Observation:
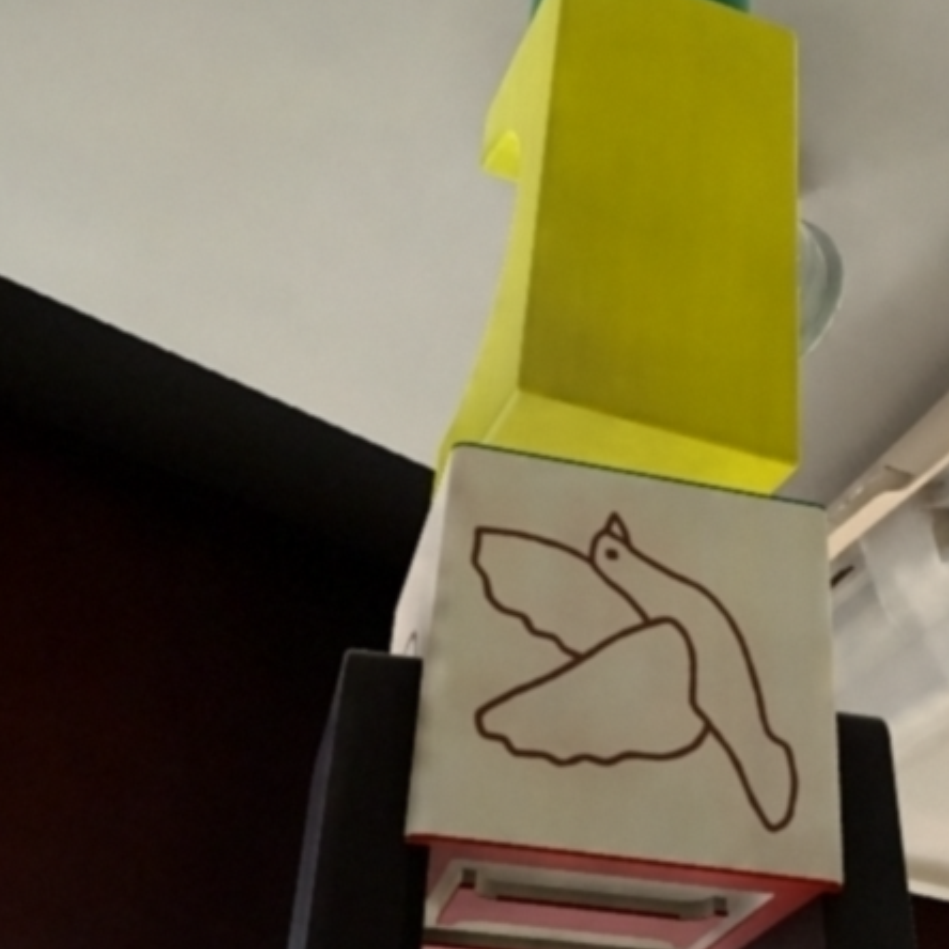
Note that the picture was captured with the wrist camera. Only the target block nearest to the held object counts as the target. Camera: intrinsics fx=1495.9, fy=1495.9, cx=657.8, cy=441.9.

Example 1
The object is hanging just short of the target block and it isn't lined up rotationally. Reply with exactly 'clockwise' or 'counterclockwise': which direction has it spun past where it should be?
counterclockwise
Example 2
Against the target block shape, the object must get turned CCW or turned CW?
CW
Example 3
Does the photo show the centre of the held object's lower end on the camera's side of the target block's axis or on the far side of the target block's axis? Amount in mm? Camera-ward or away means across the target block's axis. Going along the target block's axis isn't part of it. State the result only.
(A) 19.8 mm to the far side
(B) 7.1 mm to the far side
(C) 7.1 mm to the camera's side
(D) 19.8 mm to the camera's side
D
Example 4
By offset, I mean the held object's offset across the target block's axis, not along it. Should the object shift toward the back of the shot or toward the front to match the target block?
Toward the back
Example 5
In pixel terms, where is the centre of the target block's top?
[606, 499]
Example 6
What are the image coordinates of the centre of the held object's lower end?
[598, 561]
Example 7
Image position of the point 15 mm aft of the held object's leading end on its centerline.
[589, 729]
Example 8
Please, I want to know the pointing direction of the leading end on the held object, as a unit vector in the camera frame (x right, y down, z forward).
[0.02, -0.84, 0.54]
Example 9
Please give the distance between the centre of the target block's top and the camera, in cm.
15.2 cm
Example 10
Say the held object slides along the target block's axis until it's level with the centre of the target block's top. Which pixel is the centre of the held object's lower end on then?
[609, 390]
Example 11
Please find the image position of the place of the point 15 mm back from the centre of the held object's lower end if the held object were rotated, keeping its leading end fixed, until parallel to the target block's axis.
[587, 730]
